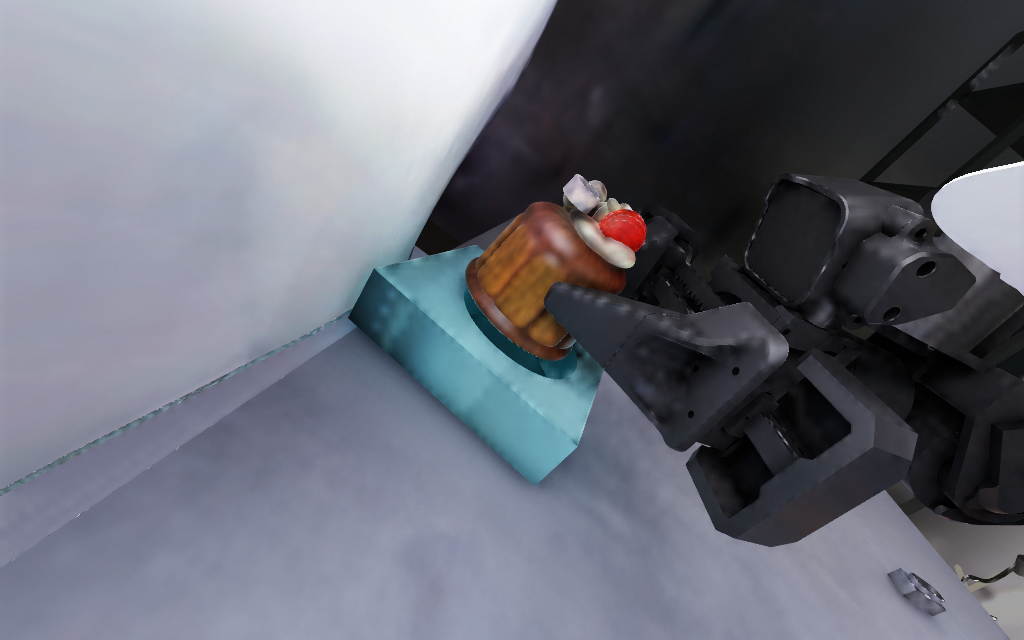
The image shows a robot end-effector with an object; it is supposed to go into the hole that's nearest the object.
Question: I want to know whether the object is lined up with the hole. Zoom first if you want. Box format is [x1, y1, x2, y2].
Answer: [370, 150, 670, 450]
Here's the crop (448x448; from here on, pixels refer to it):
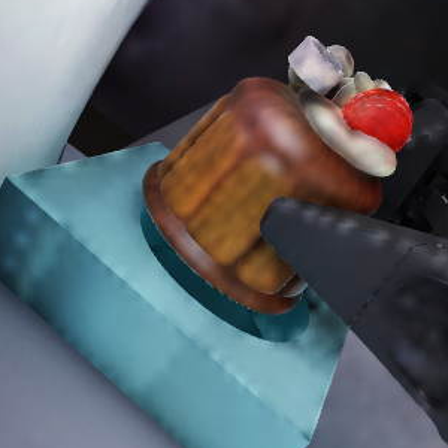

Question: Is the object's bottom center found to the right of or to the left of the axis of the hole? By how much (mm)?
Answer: Left, 7 mm

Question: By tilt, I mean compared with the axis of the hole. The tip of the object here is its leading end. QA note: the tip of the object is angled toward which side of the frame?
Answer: Left

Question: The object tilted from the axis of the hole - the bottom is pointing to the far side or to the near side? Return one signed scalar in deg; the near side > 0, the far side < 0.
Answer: -1

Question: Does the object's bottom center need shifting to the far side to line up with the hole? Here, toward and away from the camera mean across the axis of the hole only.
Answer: No

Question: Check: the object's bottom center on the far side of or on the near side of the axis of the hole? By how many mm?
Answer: Far side, 2 mm

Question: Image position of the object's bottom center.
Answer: [221, 237]

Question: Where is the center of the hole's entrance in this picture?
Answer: [228, 262]

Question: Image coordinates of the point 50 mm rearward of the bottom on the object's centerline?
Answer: [330, 118]

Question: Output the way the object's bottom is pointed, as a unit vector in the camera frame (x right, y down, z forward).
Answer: [-0.61, 0.66, 0.44]

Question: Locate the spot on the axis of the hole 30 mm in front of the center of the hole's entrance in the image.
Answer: [285, 190]

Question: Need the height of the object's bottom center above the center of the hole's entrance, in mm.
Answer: 4 mm

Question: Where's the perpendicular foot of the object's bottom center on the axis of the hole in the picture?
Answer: [236, 252]
